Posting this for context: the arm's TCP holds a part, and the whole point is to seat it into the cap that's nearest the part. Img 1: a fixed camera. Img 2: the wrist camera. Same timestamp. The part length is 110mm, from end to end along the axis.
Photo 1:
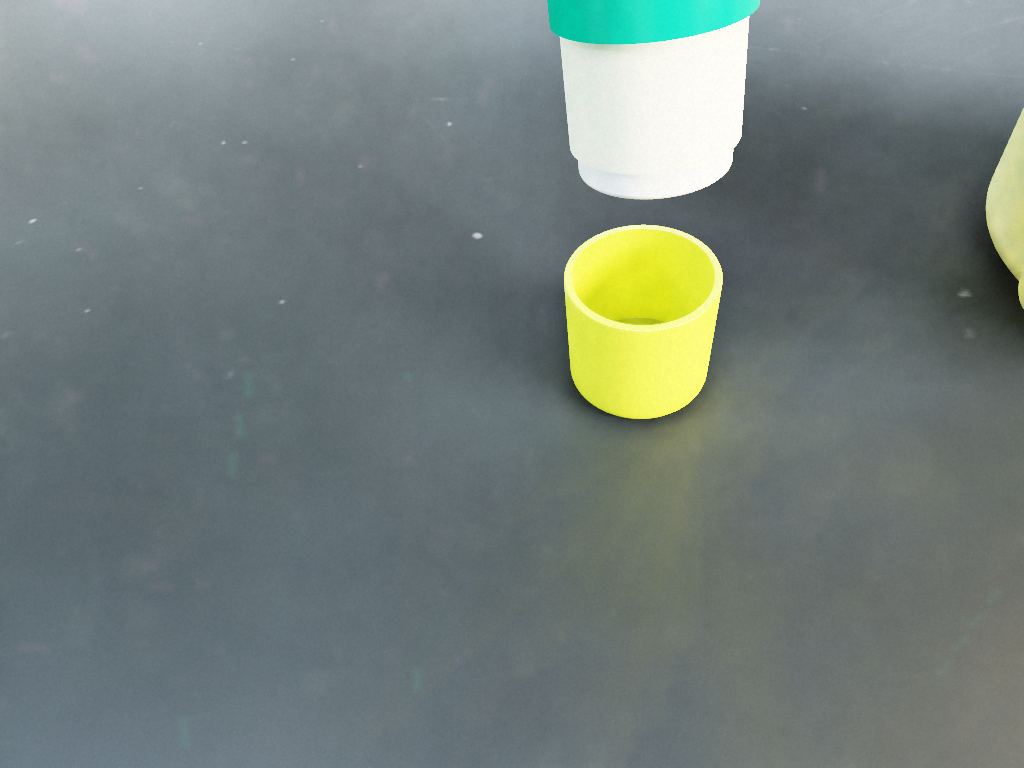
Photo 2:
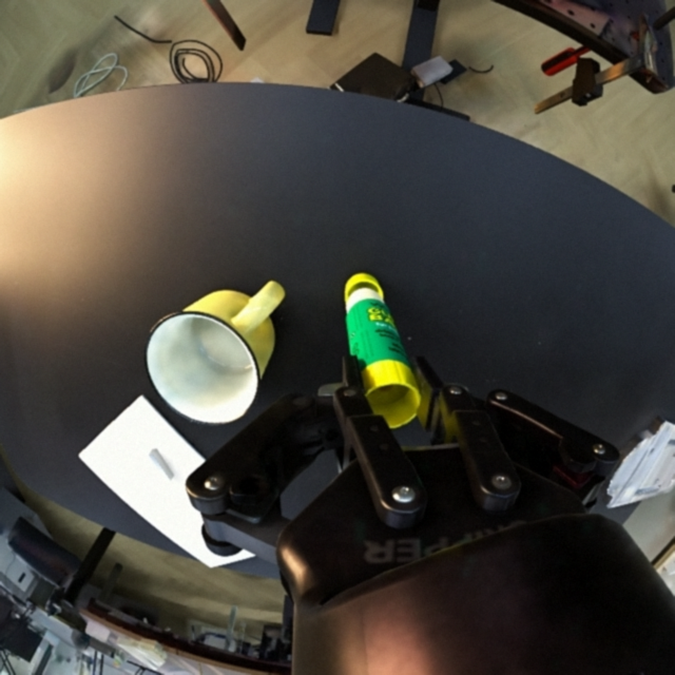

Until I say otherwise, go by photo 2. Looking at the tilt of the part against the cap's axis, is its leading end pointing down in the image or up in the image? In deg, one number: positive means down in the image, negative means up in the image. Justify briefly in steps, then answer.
Leading end at [364, 303]
50 mm back along its center line: [373, 339]
If it were straight, that would be at [368, 326]
The difference has a component of 13.1 px down in the image
At about 1.58 px/mm, that's 13.1 / 1.58 = 8.3 mm
Its back end leans asin(8.3 / 50) = 10° that way, so its leading end points up in the image
Answer: -10

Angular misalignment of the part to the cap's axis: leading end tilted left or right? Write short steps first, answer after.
Leading end at [364, 303]
50 mm back along its center line: [373, 339]
If it were straight, that would be at [368, 326]
The difference has a component of 5.5 px right
At about 1.67 px/mm, that's 5.5 / 1.67 = 3.3 mm
Its back end leans asin(3.3 / 50) = 4° that way, so its leading end points left
Answer: left

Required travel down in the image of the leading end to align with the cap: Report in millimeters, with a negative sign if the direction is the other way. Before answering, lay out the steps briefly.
Leading end at [364, 303], cap at [364, 298]
Gap along the axis ≈ 26.3 mm
Pushed straight in, it lands at [362, 294]
Its miss has a component of 3.2 px up in the image
Scale that way ≈ 1.2 px/mm
Offset = 3.2 / 1.2 = 2.7 mm
Answer: 2.7

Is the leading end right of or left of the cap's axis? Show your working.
Leading end at [364, 303], cap at [364, 298]
Gap along the axis ≈ 26.3 mm
Pushed straight in, it lands at [362, 294]
Its miss has a component of 1.3 px left
Scale that way ≈ 1.24 px/mm
Offset = 1.3 / 1.24 = 1.0 mm
Answer: left
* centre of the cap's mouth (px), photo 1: [642, 274]
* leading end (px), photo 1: [654, 166]
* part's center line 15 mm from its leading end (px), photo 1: [652, 72]
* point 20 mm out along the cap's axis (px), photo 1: [646, 188]
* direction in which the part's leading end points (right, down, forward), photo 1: [0.14, 0.75, 0.64]
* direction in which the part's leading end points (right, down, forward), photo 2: [-0.04, -0.51, 0.86]
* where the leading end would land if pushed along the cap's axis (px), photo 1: [647, 283]
